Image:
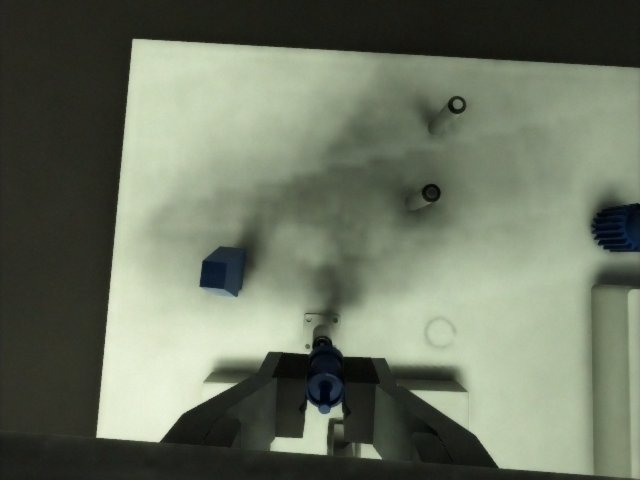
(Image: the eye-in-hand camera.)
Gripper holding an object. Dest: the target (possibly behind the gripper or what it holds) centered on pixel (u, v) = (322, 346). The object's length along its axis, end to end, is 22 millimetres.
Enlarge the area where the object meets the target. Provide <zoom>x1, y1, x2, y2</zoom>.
<zoom>250, 320, 370, 440</zoom>
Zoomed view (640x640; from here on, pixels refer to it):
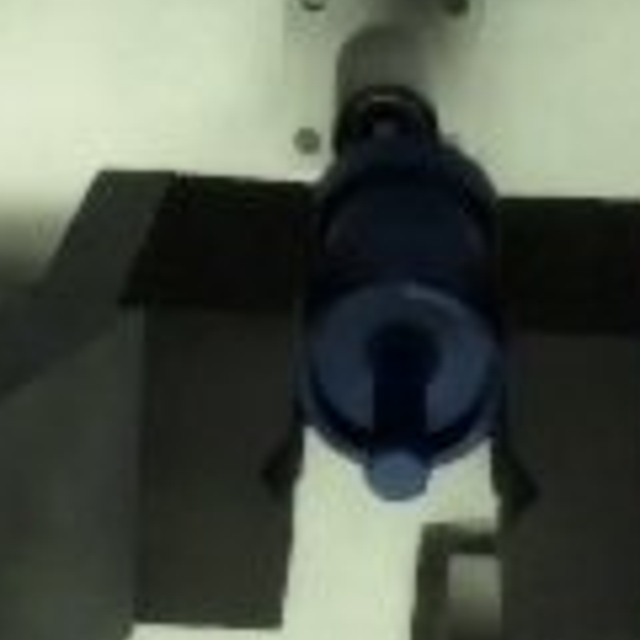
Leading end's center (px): [405, 223]
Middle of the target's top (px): [386, 142]
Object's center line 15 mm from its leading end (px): [400, 377]
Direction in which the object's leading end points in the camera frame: [0.05, -0.11, 0.99]
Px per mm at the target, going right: 13.2
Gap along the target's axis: 2 mm
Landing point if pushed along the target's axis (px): [404, 210]
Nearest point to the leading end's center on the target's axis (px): [386, 153]
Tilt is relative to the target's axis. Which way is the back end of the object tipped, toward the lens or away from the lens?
Away from the lens
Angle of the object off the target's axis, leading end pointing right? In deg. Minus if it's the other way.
4.2
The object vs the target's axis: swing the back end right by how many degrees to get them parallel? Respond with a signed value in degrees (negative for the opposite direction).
4.2
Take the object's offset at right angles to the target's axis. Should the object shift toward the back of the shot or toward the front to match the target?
Toward the front
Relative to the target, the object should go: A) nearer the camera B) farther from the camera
A
